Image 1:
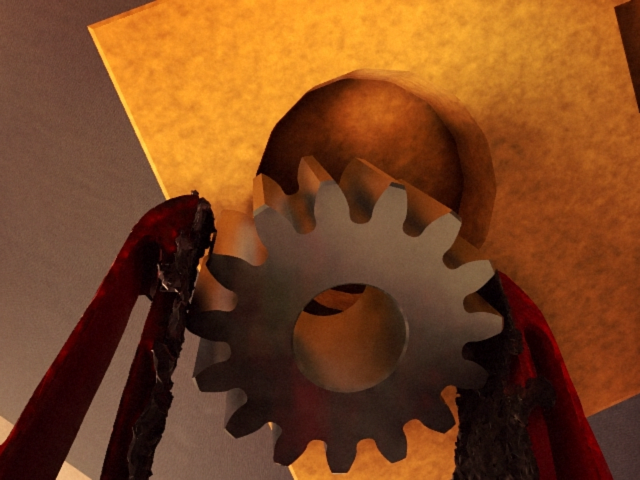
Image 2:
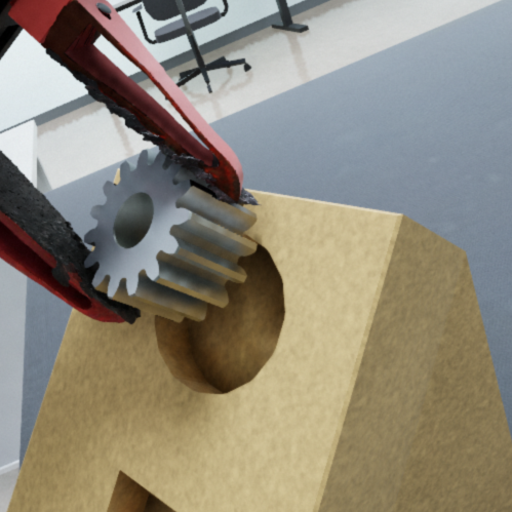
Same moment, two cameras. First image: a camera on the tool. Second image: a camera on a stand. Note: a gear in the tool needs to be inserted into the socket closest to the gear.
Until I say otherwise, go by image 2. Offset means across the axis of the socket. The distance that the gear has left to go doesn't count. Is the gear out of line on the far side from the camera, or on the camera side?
On the far side from the camera, 9 mm.

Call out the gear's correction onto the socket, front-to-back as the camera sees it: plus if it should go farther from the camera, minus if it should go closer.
-9 mm

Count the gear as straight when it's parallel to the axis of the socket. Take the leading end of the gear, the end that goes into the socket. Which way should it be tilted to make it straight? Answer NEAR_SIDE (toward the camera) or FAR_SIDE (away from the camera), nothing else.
FAR_SIDE

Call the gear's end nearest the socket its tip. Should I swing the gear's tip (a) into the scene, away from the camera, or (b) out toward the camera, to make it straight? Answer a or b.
a

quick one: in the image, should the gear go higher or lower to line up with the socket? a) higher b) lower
b

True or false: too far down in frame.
False

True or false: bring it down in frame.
True

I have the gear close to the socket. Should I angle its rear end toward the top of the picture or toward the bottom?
Bottom

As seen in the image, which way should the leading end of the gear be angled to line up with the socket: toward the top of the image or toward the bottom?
top
